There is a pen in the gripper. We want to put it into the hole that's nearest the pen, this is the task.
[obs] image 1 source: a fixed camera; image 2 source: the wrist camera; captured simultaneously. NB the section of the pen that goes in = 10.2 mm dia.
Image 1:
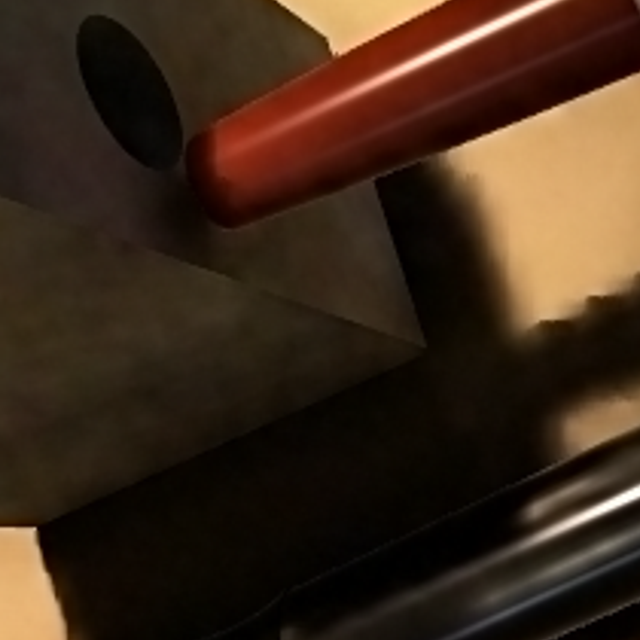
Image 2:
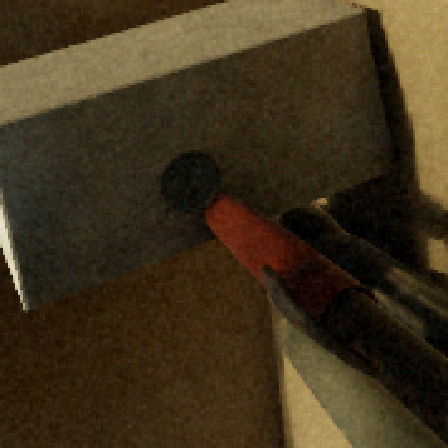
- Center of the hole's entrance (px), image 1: (132, 92)
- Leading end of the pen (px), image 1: (207, 185)
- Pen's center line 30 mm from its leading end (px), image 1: (576, 17)
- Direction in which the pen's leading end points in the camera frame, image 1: [-0.88, 0.42, 0.21]
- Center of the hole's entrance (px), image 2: (191, 182)
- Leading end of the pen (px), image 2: (222, 211)
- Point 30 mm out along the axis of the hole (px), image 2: (240, 230)
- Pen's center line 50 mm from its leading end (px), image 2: (334, 305)
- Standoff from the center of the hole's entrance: 1.8 mm
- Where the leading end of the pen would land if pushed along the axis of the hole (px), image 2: (219, 208)
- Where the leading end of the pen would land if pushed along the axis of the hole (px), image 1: (187, 195)
